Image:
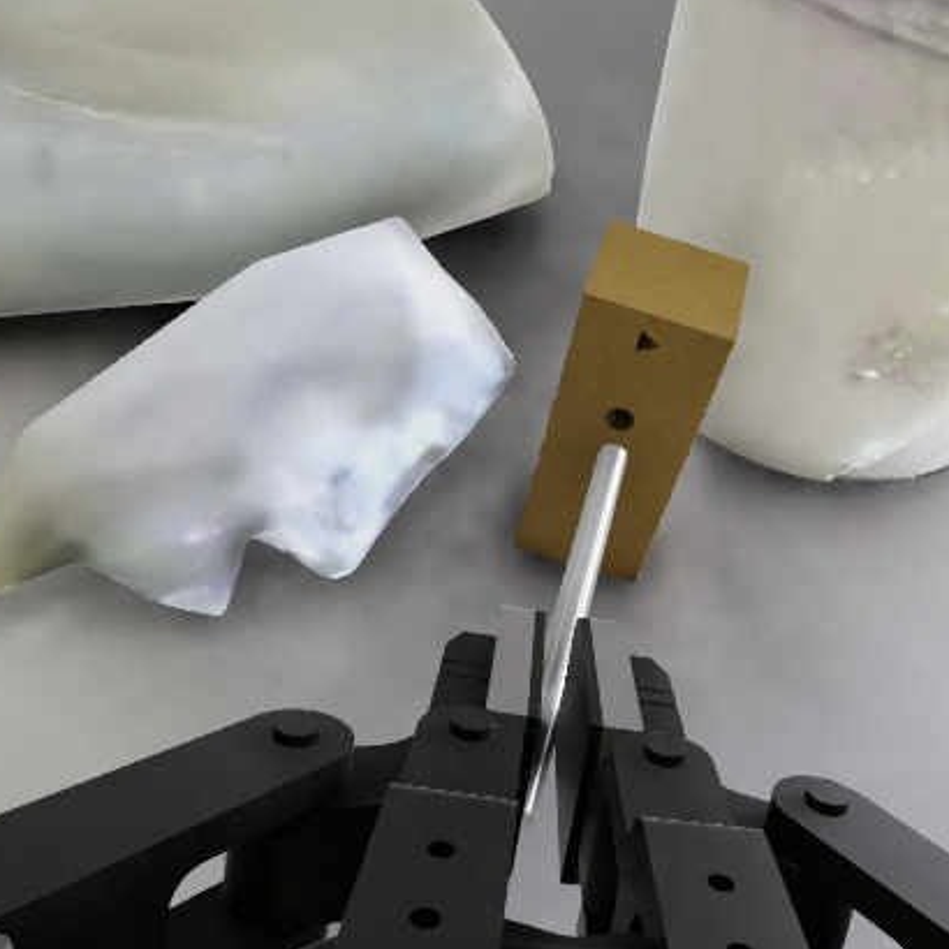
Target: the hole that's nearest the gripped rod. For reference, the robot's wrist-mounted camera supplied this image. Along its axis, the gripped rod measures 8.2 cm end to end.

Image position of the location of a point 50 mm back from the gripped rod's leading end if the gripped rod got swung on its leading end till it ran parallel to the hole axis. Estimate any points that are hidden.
[558, 652]

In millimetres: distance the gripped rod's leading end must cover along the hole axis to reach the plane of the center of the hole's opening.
15.8 mm

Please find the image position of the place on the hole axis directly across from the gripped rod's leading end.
[605, 469]

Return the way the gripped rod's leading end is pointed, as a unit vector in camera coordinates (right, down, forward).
[0.16, -0.65, 0.74]

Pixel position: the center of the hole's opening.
[619, 419]

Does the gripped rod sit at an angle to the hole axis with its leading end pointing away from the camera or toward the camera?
Away

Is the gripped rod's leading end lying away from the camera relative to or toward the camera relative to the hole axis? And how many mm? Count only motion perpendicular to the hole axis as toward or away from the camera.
Toward, 4.6 mm

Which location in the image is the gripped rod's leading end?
[613, 454]

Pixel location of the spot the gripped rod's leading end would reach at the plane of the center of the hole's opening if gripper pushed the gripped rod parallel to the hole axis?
[626, 405]
